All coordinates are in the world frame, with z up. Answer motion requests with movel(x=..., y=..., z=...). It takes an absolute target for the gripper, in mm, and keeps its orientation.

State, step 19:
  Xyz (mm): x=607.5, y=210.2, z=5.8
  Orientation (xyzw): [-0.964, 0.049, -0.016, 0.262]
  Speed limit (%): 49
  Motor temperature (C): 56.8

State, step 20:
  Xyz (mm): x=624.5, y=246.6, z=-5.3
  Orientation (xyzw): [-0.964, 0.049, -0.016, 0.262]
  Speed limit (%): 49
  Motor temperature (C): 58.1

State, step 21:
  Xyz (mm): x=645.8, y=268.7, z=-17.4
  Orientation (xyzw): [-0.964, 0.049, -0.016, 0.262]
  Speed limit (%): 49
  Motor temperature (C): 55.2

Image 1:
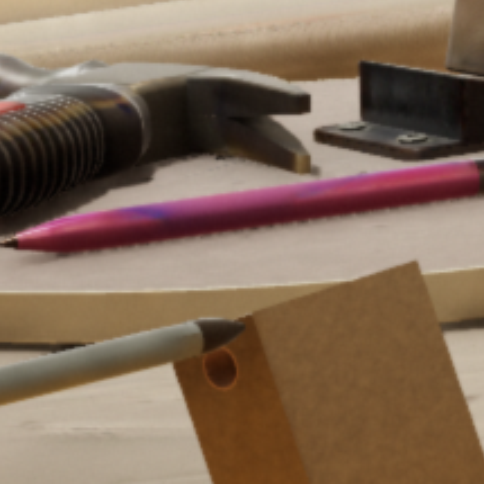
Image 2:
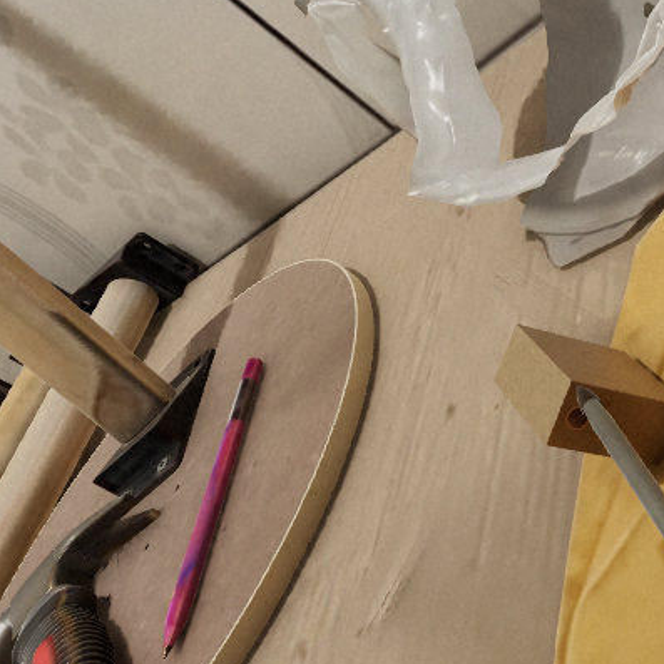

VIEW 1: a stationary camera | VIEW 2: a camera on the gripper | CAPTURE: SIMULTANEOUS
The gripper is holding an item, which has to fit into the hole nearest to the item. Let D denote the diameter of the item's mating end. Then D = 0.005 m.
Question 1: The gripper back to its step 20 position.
movel(x=624.5, y=246.6, z=-5.3)
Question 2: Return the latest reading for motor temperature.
55.2 C
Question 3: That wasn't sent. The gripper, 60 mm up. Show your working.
Now at x=645.8, y=268.7, z=-17.4
Move by x=0.0, y=0.0, z=60.0
x: 645.8 + 0.0 = 645.8
y: 268.7 + 0.0 = 268.7
z: -17.4 + 60.0 = 42.6
Final answer: movel(x=645.8, y=268.7, z=42.6)
